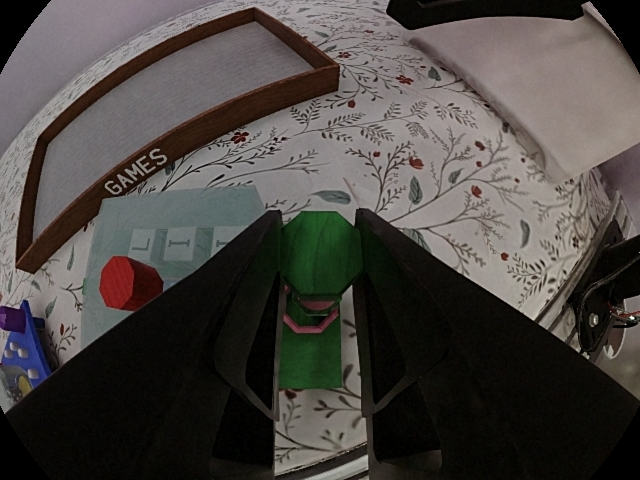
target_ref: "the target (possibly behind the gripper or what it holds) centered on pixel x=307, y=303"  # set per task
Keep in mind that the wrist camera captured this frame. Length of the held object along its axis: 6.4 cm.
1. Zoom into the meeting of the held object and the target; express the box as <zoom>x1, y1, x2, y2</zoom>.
<zoom>240, 210, 370, 340</zoom>
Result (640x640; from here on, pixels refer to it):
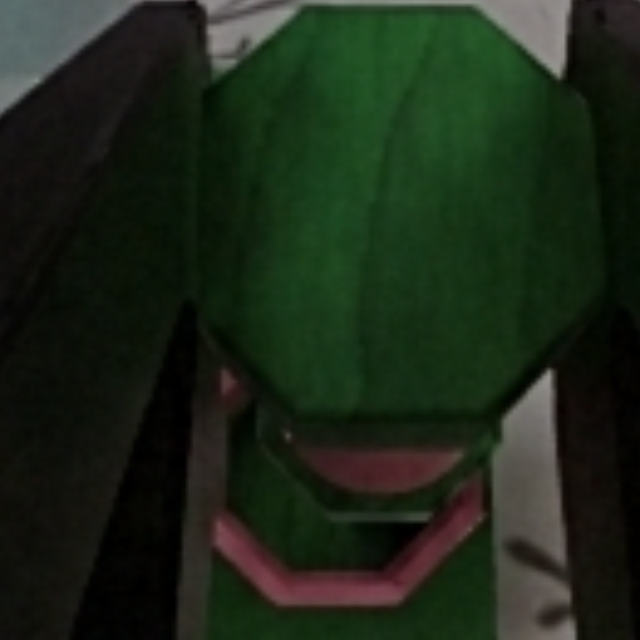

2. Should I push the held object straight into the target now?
No. Tilt the held object's rear end 4 degrees toward the bottom of the picture, pivoting on its leading end. Shift the held object 5.0 mm left and 3.9 mm toward the bottom of the picture. Then slide it straight in.
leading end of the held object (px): (379, 412)
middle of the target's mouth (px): (333, 459)
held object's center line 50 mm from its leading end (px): (386, 273)
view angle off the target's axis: 4 degrees
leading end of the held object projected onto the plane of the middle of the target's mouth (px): (379, 424)
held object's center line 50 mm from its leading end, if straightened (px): (379, 324)
